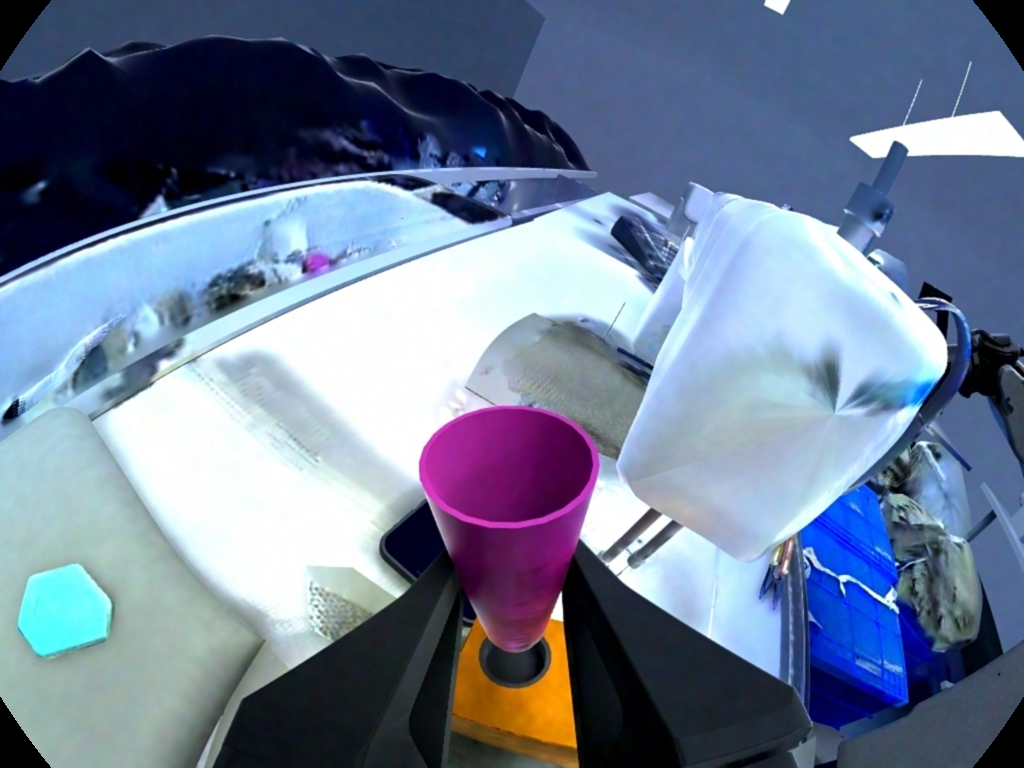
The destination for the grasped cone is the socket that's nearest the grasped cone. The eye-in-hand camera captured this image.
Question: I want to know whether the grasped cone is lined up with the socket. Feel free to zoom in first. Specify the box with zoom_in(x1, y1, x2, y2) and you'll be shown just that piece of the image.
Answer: zoom_in(370, 440, 640, 710)
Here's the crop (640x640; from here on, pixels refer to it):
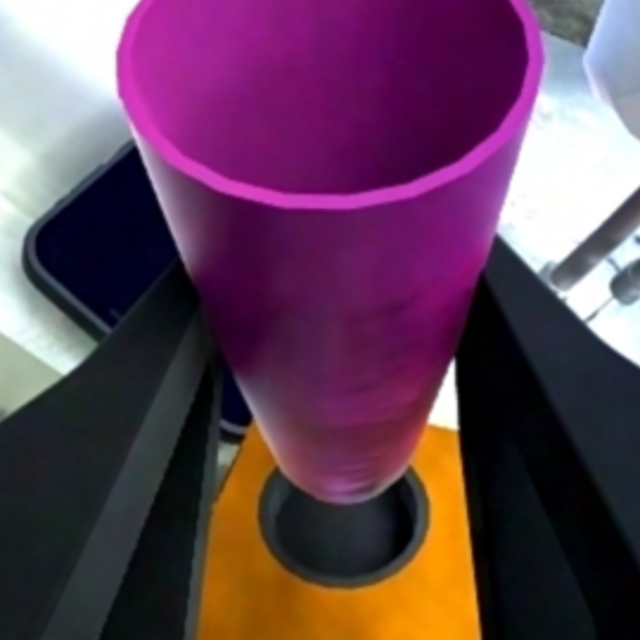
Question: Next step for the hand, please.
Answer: It's lined up and straight, so slide it straight in.
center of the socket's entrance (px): (344, 511)
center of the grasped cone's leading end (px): (344, 453)
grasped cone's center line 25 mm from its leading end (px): (342, 378)
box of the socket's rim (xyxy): [269, 448, 417, 577]
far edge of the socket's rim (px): (345, 448)
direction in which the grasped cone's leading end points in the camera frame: [0.02, 0.85, 0.53]
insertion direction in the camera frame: [0.00, 0.85, 0.53]
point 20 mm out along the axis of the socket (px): (345, 469)
